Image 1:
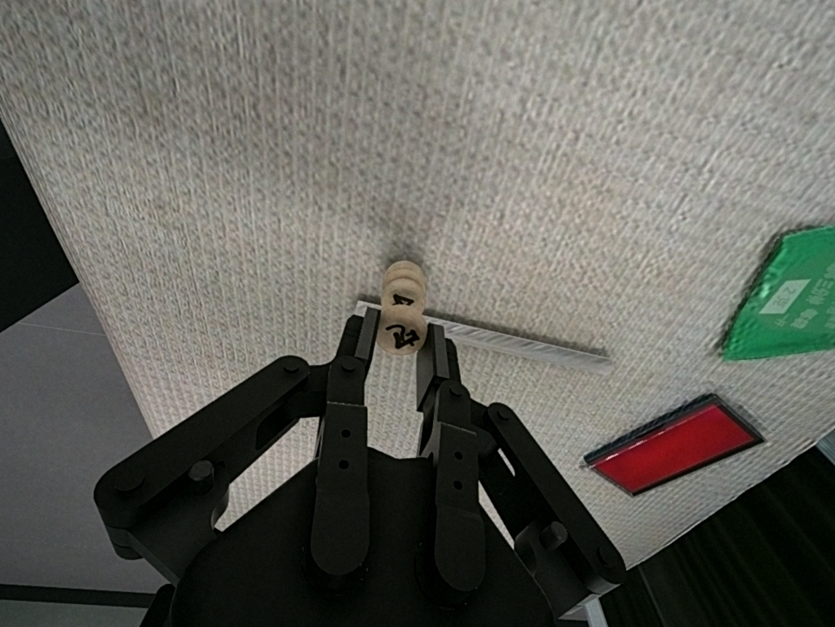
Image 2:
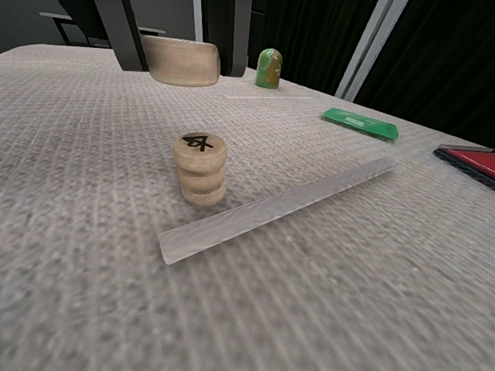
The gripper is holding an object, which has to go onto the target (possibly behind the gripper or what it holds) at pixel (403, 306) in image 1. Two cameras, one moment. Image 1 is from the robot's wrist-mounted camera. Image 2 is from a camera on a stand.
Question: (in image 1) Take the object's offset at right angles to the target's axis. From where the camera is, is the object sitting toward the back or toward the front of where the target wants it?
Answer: front
